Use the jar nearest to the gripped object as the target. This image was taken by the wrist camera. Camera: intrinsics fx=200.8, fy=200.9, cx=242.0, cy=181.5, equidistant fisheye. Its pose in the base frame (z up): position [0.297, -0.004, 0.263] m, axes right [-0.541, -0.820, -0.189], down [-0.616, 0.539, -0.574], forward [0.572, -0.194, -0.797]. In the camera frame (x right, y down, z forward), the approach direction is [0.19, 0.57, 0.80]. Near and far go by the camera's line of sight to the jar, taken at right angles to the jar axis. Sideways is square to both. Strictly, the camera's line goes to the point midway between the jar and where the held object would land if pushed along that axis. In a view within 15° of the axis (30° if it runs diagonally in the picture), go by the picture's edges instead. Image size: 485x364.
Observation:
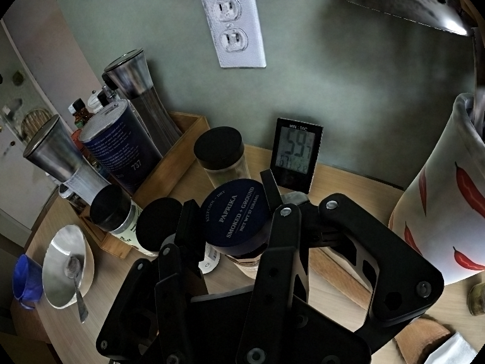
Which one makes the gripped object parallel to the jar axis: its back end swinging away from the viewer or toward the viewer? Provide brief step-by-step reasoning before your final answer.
Lower end at x=239, y=219
10 mm back along its center line: x=233, y=211
If it were straight, that would be at x=236, y=213
The difference has a component of 2.6 px away from the viewer
At about 1.41 px/mm, that's 2.6 / 1.41 = 1.8 mm
Its back end leans asin(1.8 / 10) = 10° that way, so its lower end points toward the viewer
=> Toward
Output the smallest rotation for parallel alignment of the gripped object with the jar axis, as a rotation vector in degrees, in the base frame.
[5, -12, 0]
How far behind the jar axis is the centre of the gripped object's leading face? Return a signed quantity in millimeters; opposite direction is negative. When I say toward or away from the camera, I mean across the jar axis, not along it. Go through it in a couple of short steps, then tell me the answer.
Lower end at x=239, y=219, jar at x=245, y=229
Gap along the axis ≈ 13.5 mm
Pushed straight on, it lands at x=243, y=227
Its miss has a component of 2.4 px away from the viewer
Scale that way ≈ 1.27 px/mm
Offset = 2.4 / 1.27 = 1.9 mm
=> 1.9
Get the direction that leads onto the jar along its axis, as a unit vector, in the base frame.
[0.00, 0.00, -1.00]
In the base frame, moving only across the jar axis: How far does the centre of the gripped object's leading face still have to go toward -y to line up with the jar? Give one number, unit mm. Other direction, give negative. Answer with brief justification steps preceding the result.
Move to the right ≈ 0.6 mm, along [-0.17, -0.98, 0.00]
Move away from the viewer ≈ -1.9 mm, along [0.98, -0.17, 0.00]
y: 0.6 × -0.98 + -1.9 × -0.17 = -0.3 mm
=> 0.3
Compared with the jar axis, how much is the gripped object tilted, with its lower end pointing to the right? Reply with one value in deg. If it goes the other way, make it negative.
7
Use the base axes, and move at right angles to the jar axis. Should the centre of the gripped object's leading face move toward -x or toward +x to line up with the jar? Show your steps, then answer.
Move to the right ≈ 0.6 mm, along [-0.17, -0.98, 0.00]
Move away from the viewer ≈ -1.9 mm, along [0.98, -0.17, 0.00]
x: 0.6 × -0.17 + -1.9 × 0.98 = -2.0 mm
=> -x
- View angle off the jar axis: 24°
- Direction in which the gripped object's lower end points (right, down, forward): [0.37, 0.64, 0.68]
